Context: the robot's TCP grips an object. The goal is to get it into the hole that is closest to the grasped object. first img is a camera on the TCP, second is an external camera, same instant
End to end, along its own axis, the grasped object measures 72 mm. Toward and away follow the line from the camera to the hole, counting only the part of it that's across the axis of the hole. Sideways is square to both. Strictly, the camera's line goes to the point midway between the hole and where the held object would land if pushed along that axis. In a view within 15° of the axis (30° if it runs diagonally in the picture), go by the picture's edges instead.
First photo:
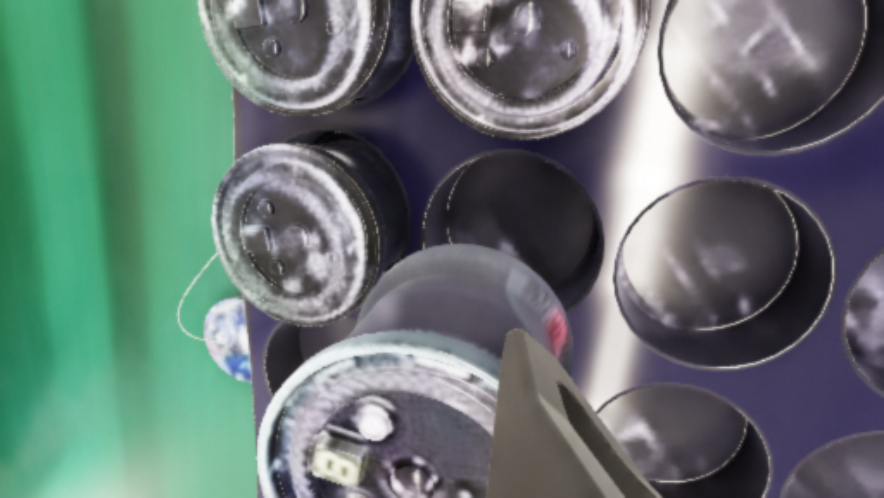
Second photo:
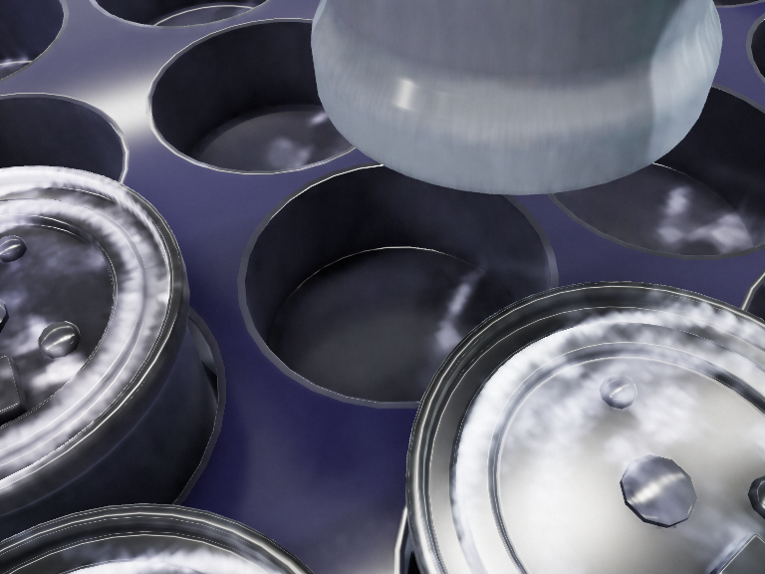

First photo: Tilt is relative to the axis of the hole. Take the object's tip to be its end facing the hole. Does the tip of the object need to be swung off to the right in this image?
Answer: Yes.
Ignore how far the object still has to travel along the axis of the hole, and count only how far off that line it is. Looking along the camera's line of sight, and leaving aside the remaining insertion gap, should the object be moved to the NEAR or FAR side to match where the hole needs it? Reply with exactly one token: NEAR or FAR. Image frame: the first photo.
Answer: NEAR
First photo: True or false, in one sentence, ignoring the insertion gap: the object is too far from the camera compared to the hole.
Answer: True, it is too far from the camera.
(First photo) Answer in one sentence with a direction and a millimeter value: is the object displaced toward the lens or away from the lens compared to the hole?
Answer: It is displaced 21 mm away from the lens.
